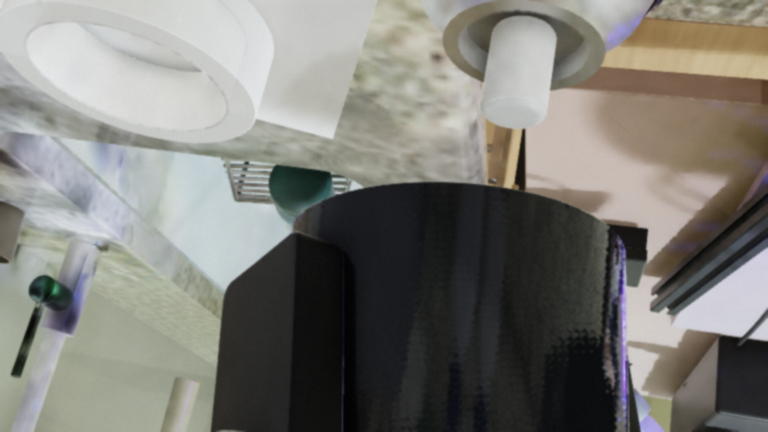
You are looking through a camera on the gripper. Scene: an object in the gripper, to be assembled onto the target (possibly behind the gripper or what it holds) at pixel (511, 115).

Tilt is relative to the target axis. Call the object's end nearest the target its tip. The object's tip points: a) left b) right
a
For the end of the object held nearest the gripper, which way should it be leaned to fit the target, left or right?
left
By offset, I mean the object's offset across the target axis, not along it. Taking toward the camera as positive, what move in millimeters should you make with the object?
-8 mm
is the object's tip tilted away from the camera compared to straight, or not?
yes
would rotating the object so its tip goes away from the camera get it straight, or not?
no
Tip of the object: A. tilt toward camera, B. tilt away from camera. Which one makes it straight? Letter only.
A
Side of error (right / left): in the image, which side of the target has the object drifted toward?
Left
